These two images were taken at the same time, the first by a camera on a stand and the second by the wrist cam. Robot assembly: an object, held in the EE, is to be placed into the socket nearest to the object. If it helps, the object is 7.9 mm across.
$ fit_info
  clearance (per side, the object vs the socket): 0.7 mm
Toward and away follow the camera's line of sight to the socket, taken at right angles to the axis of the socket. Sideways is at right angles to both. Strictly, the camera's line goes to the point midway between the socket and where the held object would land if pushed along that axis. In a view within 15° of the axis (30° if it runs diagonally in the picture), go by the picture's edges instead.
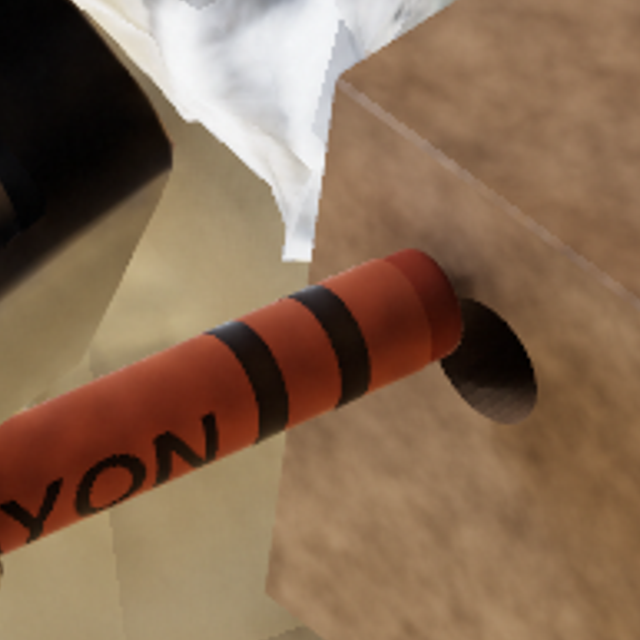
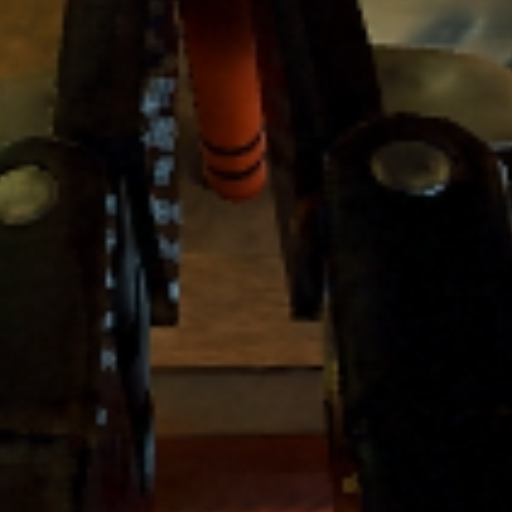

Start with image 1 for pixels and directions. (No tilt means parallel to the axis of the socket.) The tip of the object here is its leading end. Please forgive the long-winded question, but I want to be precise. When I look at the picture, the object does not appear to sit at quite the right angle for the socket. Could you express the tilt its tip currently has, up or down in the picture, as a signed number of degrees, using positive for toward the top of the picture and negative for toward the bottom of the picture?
-9°
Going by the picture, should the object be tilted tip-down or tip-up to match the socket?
tip-up
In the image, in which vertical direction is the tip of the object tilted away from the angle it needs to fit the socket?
Down
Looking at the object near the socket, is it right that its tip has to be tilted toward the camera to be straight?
No
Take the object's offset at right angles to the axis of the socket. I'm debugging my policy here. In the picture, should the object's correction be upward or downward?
Downward
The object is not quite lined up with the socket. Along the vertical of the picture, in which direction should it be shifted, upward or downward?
Downward
